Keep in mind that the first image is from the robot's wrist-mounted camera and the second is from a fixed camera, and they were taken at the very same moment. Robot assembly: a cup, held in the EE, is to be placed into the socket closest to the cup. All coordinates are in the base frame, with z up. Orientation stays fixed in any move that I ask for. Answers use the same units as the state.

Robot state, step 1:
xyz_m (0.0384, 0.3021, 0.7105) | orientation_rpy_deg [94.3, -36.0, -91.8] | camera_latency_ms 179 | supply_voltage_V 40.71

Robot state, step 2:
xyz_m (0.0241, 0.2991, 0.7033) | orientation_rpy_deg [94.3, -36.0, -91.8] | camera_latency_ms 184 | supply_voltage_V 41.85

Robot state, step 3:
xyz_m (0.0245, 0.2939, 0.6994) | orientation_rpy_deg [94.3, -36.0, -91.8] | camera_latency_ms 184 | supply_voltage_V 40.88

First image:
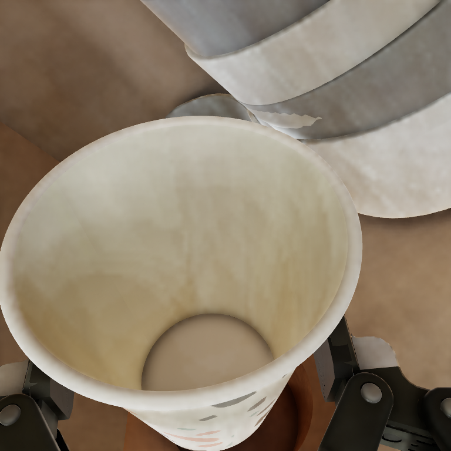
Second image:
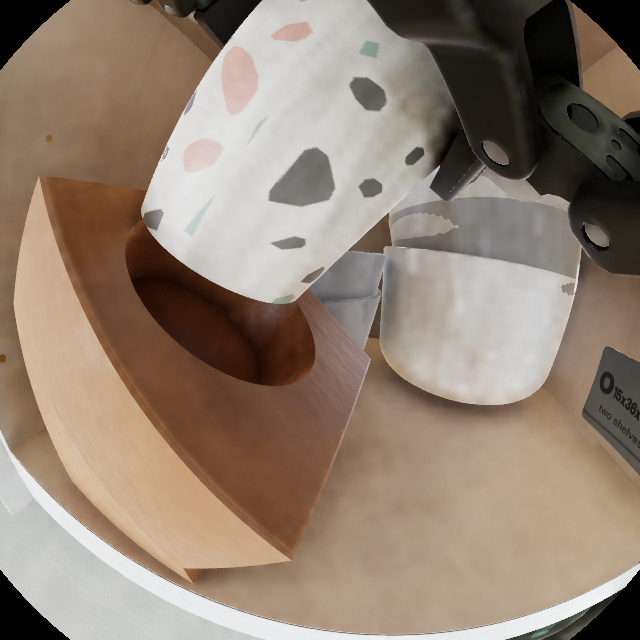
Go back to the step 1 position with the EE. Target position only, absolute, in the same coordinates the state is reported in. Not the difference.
(0.0384, 0.3021, 0.7105)
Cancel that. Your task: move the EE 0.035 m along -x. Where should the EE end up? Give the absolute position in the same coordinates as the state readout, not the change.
(-0.0105, 0.2939, 0.6994)
